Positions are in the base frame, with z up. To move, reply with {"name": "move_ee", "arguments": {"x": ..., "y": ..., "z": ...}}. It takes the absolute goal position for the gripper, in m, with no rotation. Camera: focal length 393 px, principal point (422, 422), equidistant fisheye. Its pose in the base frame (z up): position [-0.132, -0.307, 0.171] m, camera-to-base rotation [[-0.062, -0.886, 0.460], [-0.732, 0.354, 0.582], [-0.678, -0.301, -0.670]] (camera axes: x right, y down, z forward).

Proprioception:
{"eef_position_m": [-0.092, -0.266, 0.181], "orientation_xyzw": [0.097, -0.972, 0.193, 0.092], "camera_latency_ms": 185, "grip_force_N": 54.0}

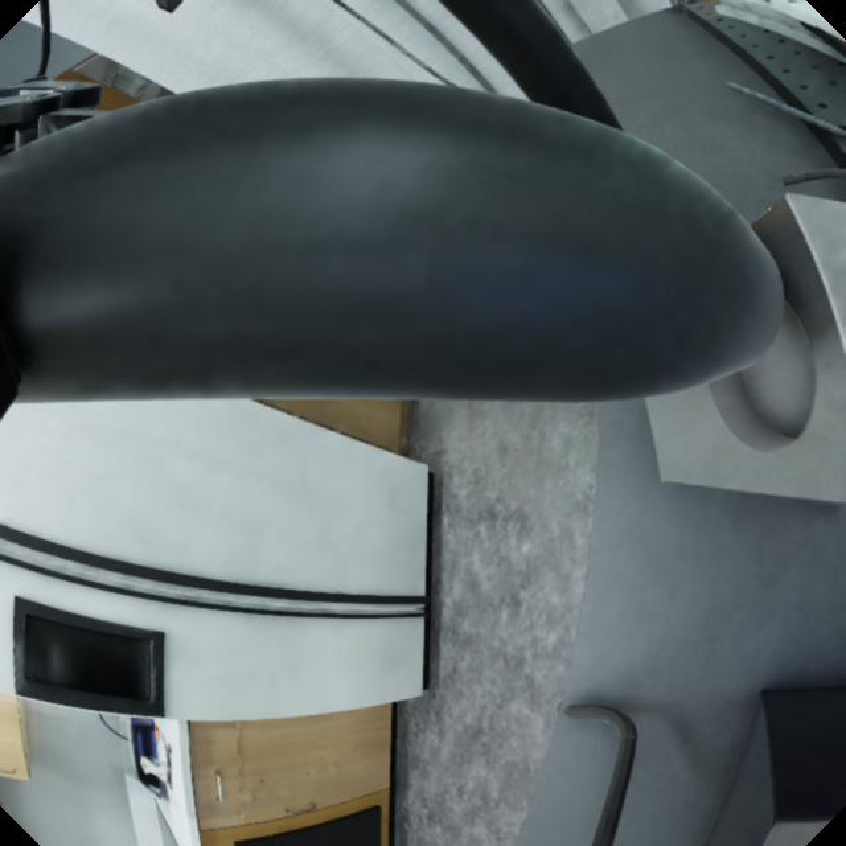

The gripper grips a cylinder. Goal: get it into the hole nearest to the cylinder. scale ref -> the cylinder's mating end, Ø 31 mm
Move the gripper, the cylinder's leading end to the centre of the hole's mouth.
{"name": "move_ee", "arguments": {"x": -0.101, "y": -0.266, "z": 0.170}}
